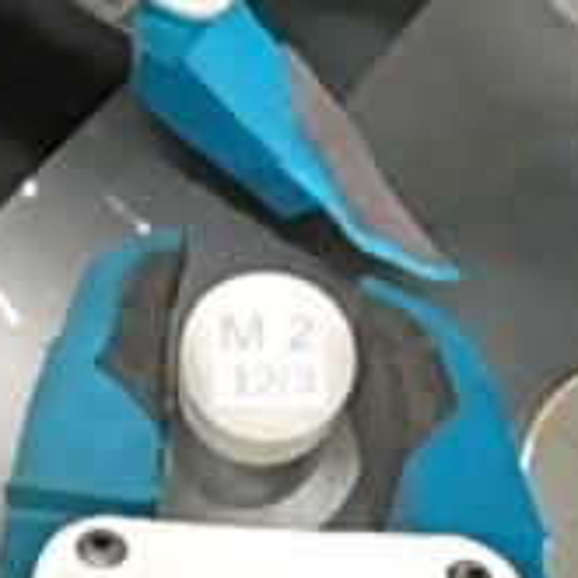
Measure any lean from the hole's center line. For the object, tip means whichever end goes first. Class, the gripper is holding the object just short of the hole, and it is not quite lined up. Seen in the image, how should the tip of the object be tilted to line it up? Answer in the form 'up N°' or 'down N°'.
up 10°
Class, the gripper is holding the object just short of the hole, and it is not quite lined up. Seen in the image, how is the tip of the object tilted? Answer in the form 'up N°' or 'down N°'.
down 10°
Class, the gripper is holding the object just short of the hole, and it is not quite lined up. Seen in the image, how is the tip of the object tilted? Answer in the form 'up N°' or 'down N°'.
down 10°
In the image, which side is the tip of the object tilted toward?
Right
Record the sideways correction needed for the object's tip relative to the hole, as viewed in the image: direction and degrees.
Left, 9°
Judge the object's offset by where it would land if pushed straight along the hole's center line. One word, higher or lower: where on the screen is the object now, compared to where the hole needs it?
higher
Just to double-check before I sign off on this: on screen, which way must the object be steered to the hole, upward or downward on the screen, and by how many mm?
Downward, 11 mm
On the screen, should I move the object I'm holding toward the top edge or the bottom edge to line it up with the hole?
bottom
